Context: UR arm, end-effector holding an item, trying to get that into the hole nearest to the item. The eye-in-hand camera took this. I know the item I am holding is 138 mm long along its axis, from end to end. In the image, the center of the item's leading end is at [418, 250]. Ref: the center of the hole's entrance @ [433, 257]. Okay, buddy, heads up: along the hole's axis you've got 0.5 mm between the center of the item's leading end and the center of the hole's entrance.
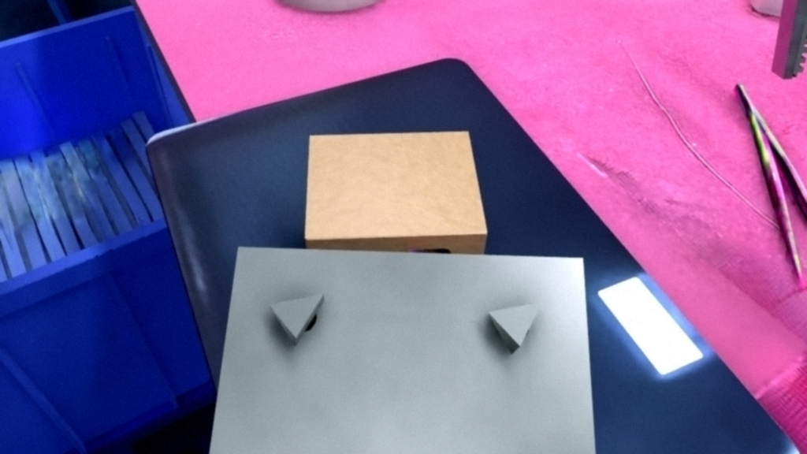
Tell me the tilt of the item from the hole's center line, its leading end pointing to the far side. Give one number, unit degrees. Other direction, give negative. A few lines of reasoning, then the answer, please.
If it were straight, the item would be seen about 51° from end-on
It's seen about 41° from end-on
Its back end leans 51 - 41 = 10° to the near side, so its leading end points to the far side
Answer: 10
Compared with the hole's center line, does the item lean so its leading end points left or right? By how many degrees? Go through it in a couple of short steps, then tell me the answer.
Leading end at [418, 250]
10 mm back along its center line: [417, 271]
If it were straight, that would be at [420, 274]
The difference has a component of 2.6 px left
At about 3.15 px/mm, that's 2.6 / 3.15 = 0.8 mm
Its back end leans asin(0.8 / 10) = 5° that way, so its leading end points right
Answer: right, 5°
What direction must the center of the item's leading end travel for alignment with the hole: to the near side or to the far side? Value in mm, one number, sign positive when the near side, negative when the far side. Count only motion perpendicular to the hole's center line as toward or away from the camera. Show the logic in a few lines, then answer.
Leading end at [418, 250], hole at [433, 257]
Gap along the axis ≈ 0.5 mm
Pushed straight in, it lands at [418, 249]
Its miss has a component of 9.7 px to the near side
Scale that way ≈ 1.9 px/mm
Offset = 9.7 / 1.9 = 5.1 mm
Answer: -5.1
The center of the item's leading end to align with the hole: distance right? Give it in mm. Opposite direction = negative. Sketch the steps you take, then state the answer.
Leading end at [418, 250], hole at [433, 257]
Gap along the axis ≈ 0.5 mm
Pushed straight in, it lands at [418, 249]
Its miss has a component of 14.5 px left
Scale that way ≈ 3.02 px/mm
Offset = 14.5 / 3.02 = 4.8 mm
Answer: 4.8
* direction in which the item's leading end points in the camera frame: [0.04, -0.63, 0.77]
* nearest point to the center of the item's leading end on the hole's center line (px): [433, 258]
